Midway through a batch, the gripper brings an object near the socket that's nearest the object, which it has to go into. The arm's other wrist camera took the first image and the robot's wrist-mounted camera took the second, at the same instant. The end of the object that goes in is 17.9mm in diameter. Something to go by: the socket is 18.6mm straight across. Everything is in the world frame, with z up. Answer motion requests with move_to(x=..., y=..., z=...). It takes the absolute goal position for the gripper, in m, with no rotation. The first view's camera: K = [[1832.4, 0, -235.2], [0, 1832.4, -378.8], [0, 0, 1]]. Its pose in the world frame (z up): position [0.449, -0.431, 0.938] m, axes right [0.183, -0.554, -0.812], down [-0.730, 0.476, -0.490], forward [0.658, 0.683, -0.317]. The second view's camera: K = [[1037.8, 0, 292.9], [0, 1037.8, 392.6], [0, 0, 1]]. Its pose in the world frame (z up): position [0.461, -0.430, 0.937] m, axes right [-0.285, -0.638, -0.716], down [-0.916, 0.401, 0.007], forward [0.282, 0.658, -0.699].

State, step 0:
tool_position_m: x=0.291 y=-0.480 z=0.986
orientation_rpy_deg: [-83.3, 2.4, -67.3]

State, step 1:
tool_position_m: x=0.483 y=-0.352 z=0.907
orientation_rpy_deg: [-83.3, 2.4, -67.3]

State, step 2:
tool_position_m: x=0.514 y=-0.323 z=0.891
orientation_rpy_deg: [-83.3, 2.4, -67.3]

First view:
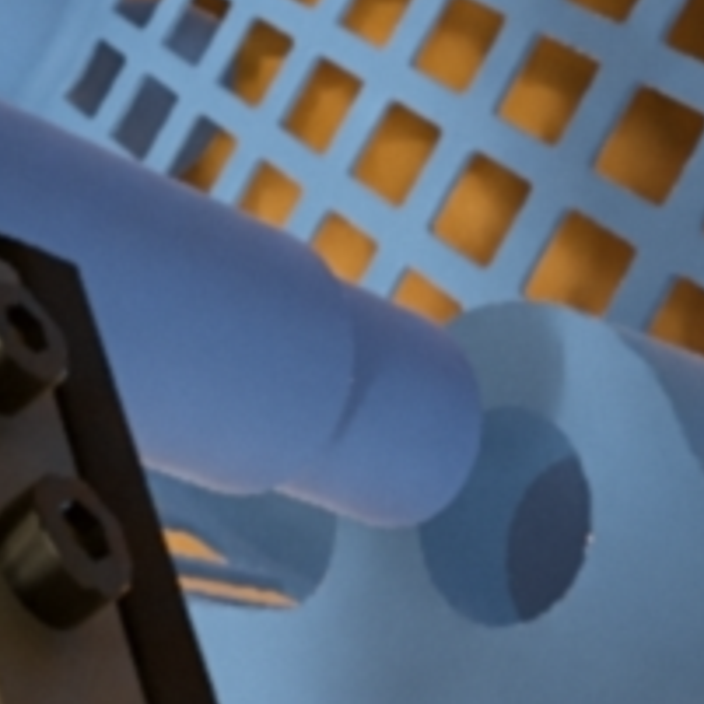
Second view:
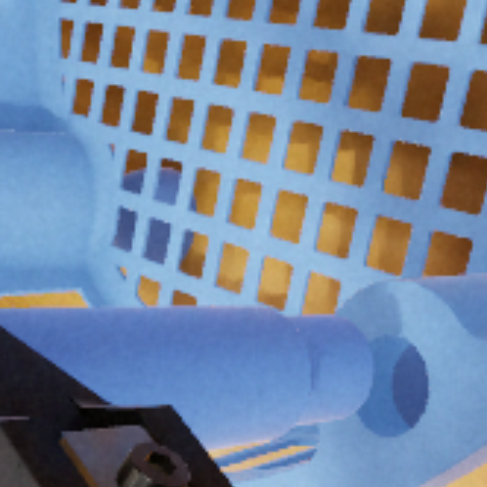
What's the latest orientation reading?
[-83.3, 2.4, -67.3]

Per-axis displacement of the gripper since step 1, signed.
x=0.031 y=0.029 z=-0.016

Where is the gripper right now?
x=0.514 y=-0.323 z=0.891

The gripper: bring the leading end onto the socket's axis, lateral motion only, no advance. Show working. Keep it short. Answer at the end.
Now at x=0.514 y=-0.323 z=0.891
Move by x=-0.002 y=0.003 z=0.000
x: 0.514 - 0.002 = 0.512
y: -0.323 + 0.003 = -0.320
z: 0.891 + 0.000 = 0.891
So: move_to(x=0.512, y=-0.320, z=0.891)
